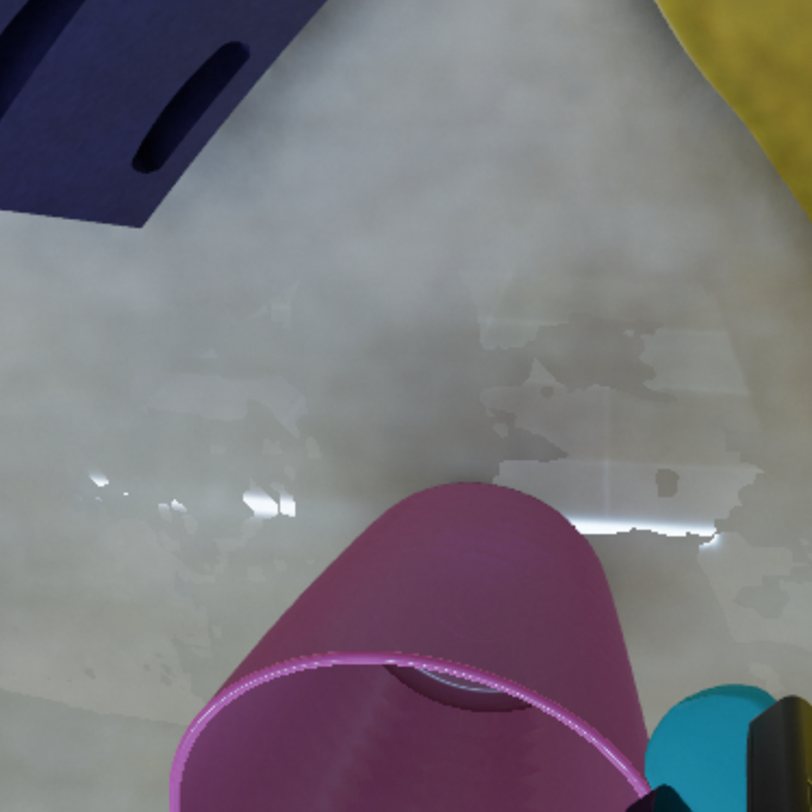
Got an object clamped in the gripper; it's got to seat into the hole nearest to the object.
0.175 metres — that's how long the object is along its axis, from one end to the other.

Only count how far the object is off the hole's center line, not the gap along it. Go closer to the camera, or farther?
Closer.
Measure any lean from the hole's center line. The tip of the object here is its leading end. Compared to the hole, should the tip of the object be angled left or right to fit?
Left.
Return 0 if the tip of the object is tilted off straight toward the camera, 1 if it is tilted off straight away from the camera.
1
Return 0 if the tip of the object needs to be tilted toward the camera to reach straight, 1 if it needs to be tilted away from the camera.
0
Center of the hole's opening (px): (186, 107)
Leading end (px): (677, 703)
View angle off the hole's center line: 55.0°
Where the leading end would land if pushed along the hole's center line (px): (190, 132)
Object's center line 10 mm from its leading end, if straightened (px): (727, 753)
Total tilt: 10.3°
